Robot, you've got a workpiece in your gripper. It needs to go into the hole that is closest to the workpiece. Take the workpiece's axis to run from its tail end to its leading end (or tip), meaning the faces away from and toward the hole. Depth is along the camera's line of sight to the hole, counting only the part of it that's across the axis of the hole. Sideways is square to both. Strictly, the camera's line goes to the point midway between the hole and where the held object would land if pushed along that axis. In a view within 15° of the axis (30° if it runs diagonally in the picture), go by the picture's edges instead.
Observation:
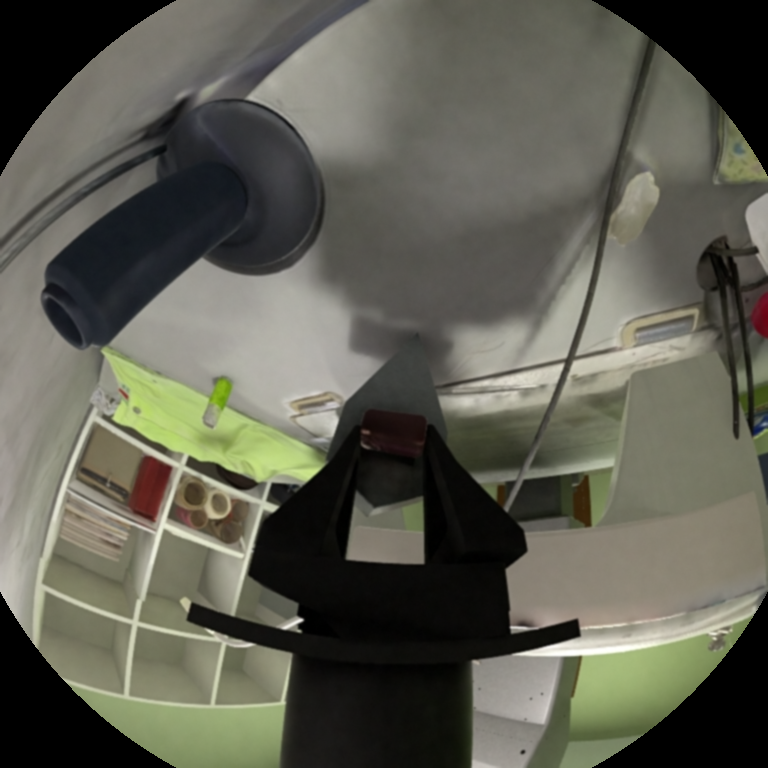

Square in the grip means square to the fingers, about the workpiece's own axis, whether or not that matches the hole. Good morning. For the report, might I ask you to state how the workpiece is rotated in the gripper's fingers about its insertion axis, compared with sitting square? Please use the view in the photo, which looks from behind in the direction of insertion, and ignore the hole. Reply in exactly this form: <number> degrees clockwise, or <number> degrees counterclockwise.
9 degrees clockwise

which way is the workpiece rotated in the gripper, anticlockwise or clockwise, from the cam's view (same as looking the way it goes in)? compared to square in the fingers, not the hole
clockwise

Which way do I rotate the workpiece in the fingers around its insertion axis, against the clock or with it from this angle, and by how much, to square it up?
Against the clock, 9°

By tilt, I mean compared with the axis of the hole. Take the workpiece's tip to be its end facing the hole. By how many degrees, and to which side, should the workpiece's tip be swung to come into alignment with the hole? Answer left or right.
15 degrees, left

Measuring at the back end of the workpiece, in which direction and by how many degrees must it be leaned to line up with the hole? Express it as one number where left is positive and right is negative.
-15°
